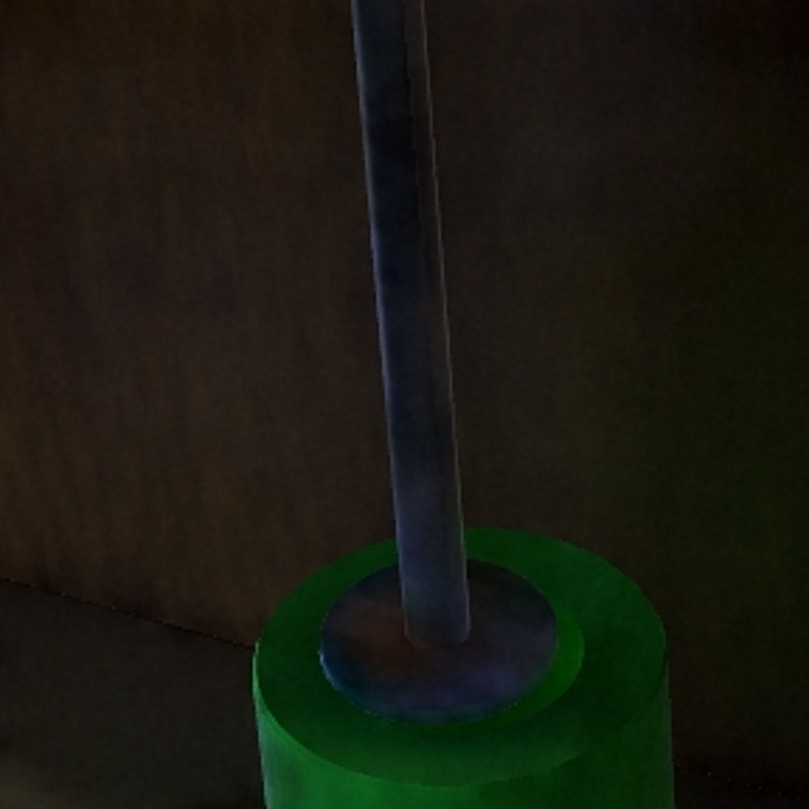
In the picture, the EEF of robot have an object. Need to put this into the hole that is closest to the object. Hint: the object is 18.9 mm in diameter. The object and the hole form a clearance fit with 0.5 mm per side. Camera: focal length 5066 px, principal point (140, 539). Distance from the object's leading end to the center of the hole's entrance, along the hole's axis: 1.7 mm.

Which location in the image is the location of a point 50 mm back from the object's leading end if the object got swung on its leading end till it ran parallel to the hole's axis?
(397, 122)
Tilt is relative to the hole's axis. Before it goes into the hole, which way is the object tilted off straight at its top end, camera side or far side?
Camera side
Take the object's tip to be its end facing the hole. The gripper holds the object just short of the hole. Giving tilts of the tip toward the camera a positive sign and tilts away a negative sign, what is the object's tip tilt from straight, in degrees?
-2°
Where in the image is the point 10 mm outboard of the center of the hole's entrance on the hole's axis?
(451, 554)
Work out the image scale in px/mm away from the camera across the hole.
7.9
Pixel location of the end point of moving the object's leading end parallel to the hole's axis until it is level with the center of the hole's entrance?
(440, 665)
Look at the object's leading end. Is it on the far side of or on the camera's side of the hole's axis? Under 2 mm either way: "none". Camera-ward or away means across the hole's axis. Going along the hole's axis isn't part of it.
none
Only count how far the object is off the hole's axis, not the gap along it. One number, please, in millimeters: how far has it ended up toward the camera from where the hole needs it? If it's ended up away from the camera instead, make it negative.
+1.4 mm
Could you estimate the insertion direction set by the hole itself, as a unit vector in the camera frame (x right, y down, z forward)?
[0.10, 0.79, 0.61]
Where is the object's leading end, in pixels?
(439, 649)
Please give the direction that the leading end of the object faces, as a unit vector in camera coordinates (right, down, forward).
[0.10, 0.77, 0.63]
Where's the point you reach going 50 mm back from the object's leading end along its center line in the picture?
(398, 133)
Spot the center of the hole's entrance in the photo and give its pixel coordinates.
(458, 652)
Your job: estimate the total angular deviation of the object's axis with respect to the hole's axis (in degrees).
2°
